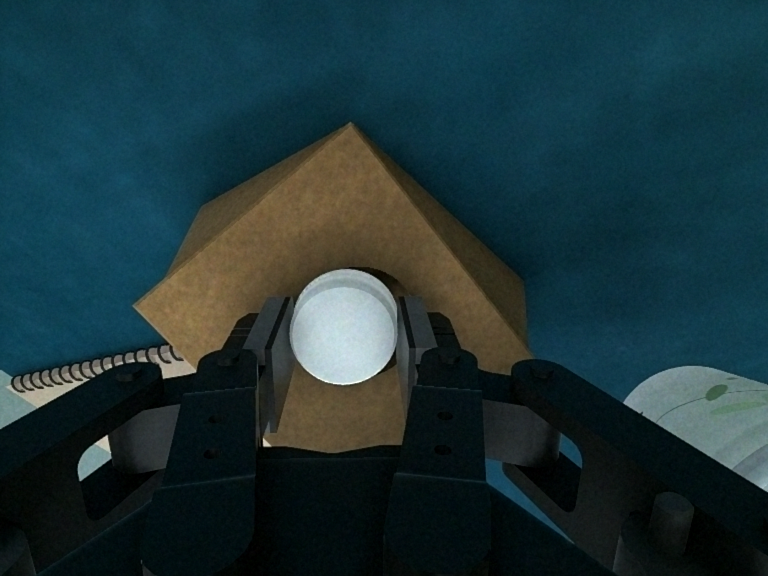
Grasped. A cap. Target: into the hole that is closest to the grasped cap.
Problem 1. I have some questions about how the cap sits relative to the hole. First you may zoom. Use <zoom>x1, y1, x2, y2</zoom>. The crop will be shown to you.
<zoom>210, 160, 480, 430</zoom>
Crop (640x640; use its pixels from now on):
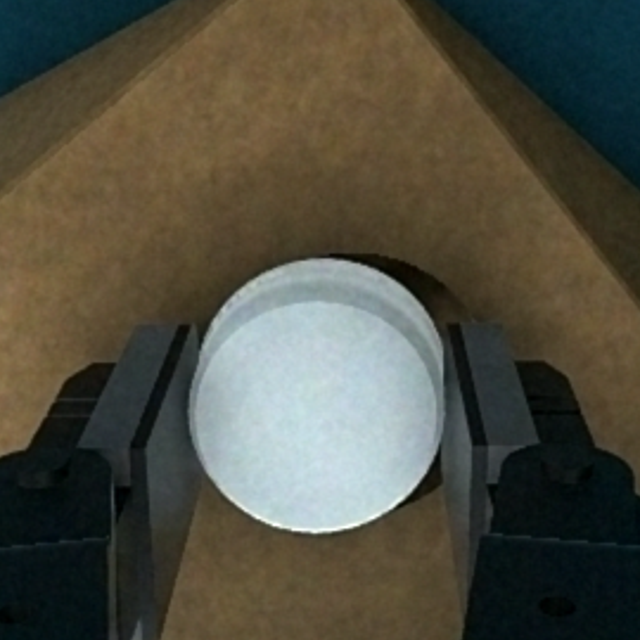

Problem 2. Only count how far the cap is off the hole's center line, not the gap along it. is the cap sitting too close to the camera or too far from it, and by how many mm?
too close to the camera, 2.2 mm

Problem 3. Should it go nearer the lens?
No
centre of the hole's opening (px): (352, 387)
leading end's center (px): (323, 375)
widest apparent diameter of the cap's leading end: 245 px
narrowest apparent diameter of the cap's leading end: 232 px
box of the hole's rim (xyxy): [213, 253, 491, 515]
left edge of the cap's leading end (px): (200, 376)
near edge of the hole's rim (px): (352, 251)
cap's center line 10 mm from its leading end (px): (321, 400)
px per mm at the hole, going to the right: 7.8
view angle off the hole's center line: 18°
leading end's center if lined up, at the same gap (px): (353, 391)
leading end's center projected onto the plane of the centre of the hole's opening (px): (323, 372)
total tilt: 1°
